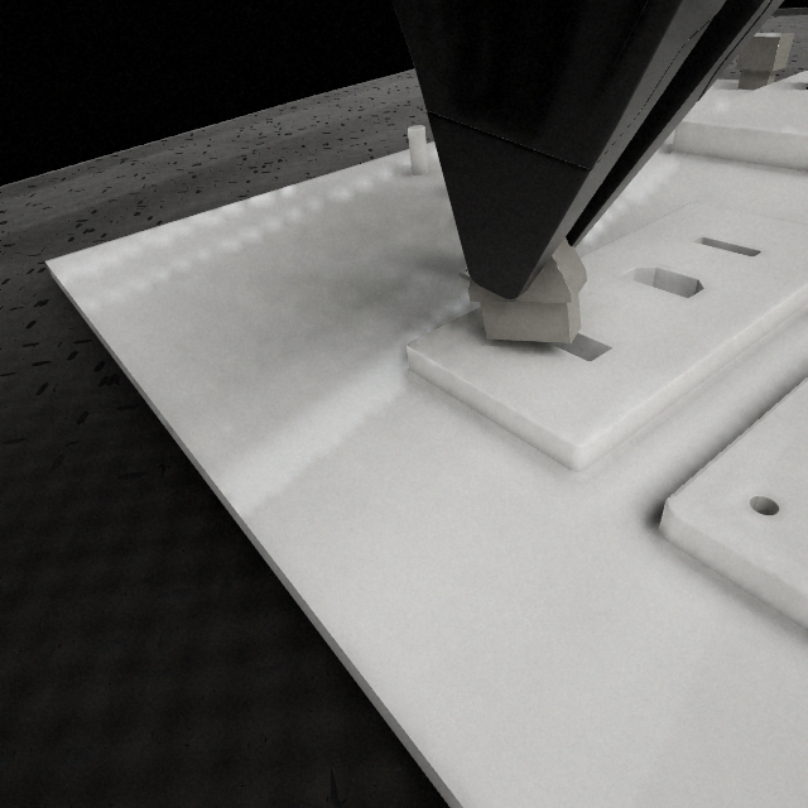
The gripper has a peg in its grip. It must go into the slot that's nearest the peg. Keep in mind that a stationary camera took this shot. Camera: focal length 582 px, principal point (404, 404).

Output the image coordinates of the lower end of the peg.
(532, 333)

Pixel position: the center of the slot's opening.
(564, 337)

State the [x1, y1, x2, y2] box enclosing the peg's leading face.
[486, 324, 581, 343]

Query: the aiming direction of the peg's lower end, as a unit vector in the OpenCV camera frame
[0.23, 0.82, 0.52]

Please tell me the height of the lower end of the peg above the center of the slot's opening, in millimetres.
4.1 mm

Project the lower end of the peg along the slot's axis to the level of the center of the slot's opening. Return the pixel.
(532, 349)

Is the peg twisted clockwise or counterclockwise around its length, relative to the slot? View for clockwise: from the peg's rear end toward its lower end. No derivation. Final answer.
counterclockwise

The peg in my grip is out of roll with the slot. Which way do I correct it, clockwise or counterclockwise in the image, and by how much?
Clockwise, by 22°.

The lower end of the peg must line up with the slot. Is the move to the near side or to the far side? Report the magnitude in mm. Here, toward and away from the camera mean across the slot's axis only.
far side, 5.3 mm

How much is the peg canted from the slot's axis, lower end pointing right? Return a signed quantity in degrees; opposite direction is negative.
8

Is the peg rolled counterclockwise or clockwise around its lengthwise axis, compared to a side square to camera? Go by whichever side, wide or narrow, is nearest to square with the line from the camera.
clockwise

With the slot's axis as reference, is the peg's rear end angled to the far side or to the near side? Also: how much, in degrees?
far side, 3°

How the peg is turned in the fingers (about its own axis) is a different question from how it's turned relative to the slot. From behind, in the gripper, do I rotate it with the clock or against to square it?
with

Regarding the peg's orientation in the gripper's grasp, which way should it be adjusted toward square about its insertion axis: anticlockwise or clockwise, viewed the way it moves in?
Clockwise
